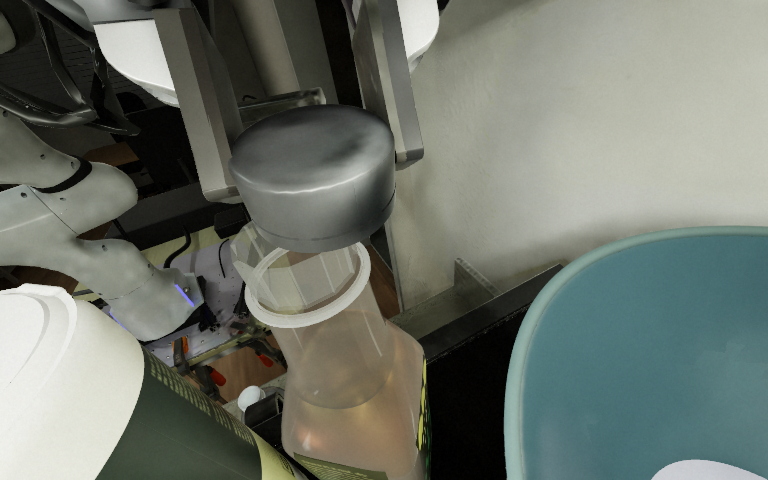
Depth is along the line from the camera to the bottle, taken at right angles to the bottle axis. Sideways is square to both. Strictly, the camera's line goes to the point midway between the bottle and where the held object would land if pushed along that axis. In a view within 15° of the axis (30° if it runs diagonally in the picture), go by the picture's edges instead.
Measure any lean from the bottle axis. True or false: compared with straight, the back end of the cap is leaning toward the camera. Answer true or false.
true
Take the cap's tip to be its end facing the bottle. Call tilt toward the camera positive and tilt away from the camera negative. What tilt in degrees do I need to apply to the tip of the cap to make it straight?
+11°
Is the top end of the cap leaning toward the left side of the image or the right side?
Right side
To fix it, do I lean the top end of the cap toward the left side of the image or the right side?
Left side
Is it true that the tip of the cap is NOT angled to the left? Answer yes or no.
no
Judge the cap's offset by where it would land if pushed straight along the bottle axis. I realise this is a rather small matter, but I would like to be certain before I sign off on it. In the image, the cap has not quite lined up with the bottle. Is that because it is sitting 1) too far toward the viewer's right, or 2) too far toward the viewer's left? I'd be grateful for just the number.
1
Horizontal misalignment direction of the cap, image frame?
right
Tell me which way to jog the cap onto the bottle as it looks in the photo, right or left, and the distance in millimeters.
Left, 12.0 millimeters
